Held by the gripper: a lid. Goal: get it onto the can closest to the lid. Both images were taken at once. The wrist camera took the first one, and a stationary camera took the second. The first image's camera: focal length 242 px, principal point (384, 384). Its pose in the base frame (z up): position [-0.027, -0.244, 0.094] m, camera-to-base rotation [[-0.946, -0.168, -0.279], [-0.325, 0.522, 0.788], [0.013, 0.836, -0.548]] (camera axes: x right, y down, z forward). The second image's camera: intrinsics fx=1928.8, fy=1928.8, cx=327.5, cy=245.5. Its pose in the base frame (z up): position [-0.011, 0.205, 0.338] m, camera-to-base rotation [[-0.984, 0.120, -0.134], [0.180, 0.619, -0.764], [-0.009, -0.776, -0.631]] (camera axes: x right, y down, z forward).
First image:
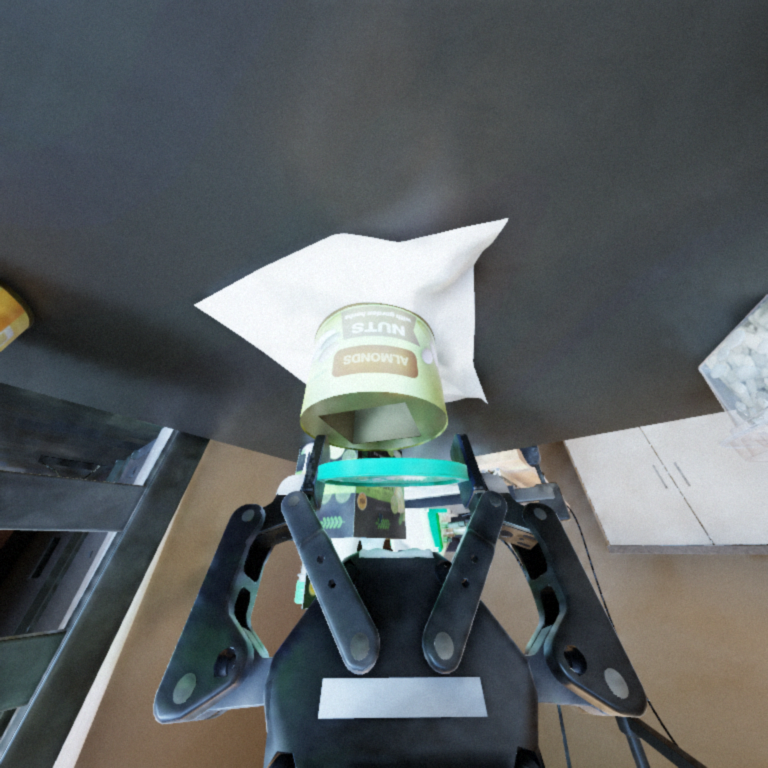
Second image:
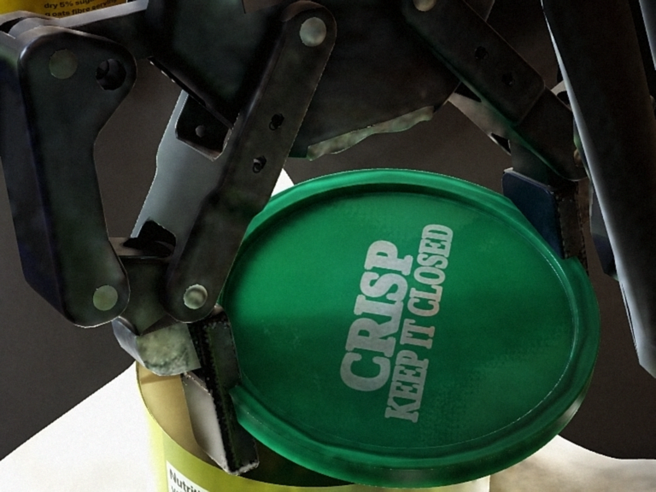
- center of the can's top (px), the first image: (374, 427)
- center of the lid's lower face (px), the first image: (391, 469)
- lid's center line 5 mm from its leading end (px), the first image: (391, 478)
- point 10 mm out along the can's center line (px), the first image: (374, 443)
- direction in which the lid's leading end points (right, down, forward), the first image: [0.00, -0.90, 0.44]
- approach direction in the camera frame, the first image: [-0.01, -0.84, 0.55]
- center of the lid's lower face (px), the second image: (396, 329)
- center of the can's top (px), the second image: (315, 357)
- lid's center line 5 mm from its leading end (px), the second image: (398, 314)
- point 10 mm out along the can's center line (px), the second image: (315, 325)
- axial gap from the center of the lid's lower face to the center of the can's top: 19 mm
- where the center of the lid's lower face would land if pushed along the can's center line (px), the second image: (395, 393)
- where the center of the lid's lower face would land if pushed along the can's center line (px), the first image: (390, 438)

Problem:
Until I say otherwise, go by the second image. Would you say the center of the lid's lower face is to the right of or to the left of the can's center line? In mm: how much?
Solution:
right, 18 mm

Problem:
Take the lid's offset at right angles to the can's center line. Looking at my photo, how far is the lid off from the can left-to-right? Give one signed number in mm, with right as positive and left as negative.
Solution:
+18 mm

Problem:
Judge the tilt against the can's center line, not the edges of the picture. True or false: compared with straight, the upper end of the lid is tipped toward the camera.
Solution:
True

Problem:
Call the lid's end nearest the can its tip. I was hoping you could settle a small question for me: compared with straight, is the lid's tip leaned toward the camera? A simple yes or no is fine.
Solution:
No

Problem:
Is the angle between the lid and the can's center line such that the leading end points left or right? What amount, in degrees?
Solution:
left, 3 degrees

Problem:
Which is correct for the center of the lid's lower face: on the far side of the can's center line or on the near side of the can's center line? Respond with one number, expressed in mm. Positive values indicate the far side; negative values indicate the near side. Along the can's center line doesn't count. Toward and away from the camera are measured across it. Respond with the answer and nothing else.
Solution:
-12

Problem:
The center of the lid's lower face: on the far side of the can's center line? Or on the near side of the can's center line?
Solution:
near side
